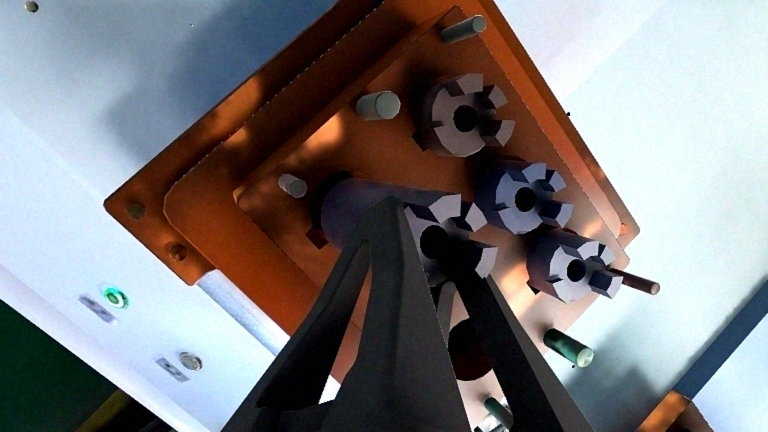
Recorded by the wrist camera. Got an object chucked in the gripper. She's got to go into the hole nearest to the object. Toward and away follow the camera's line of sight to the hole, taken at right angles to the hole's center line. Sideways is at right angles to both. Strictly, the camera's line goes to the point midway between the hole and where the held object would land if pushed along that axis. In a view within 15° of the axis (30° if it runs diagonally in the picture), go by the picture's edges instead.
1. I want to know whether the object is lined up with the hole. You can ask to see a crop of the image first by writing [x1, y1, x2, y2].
[280, 50, 510, 280]
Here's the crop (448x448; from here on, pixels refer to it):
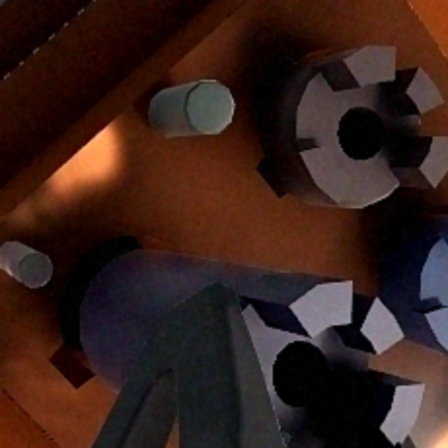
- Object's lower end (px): (144, 322)
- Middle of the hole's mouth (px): (125, 316)
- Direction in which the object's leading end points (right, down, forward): [-0.49, -0.14, 0.86]
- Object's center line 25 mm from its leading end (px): (209, 343)
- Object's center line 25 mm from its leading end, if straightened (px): (184, 344)
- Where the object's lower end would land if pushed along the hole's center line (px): (137, 318)
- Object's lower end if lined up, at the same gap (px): (131, 320)
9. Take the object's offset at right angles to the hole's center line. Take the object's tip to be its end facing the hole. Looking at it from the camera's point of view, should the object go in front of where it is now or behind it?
front
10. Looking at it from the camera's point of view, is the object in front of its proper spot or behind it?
behind
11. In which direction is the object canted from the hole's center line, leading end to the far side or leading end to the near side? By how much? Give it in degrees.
9° to the near side
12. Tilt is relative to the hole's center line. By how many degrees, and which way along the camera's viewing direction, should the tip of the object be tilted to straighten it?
9° away from the camera
